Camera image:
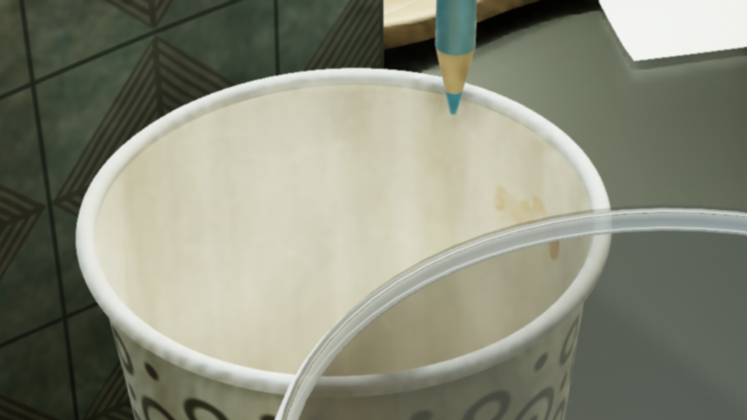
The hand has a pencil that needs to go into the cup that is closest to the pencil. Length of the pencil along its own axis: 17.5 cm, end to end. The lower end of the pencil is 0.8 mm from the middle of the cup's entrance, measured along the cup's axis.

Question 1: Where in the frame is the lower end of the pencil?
(453, 113)

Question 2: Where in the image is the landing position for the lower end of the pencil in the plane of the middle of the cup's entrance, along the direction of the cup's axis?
(453, 117)

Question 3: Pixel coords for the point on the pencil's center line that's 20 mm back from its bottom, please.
(456, 16)

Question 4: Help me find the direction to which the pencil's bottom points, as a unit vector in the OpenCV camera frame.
[0.01, 0.80, 0.60]

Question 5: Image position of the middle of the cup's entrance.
(343, 212)

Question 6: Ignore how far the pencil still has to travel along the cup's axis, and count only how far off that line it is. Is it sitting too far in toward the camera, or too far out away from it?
Too far out away from it

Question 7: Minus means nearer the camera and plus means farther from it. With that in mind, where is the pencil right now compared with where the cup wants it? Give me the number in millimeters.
+27.5 mm
